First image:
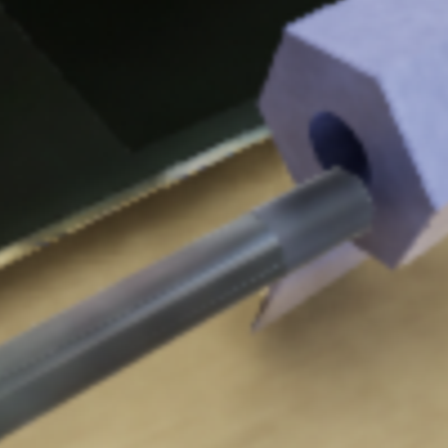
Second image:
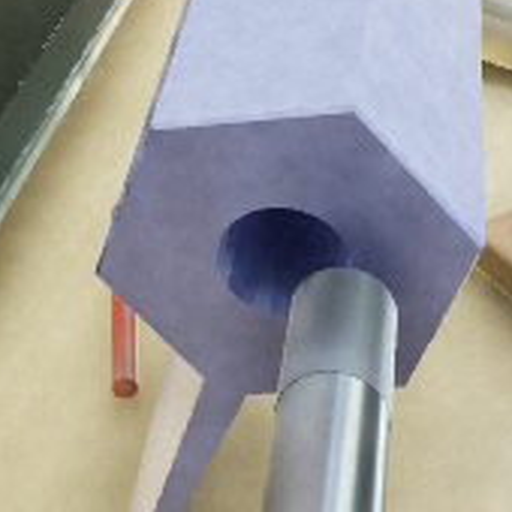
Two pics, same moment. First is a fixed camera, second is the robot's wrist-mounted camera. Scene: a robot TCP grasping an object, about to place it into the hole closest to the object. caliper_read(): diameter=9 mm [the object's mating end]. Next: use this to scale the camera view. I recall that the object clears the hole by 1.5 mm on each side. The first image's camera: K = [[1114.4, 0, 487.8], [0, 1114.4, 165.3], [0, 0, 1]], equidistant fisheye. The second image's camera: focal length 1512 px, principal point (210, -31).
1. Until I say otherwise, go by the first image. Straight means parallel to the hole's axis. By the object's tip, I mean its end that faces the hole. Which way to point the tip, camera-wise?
Toward the camera.
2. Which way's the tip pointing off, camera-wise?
Away from the camera.
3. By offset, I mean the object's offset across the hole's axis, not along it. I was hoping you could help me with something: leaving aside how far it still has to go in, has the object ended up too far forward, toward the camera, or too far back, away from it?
forward
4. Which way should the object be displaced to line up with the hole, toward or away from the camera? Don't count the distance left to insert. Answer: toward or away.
away
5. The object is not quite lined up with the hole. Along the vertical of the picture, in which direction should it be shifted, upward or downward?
Upward
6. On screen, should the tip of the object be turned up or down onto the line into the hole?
up
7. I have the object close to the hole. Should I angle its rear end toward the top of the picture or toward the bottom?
Bottom
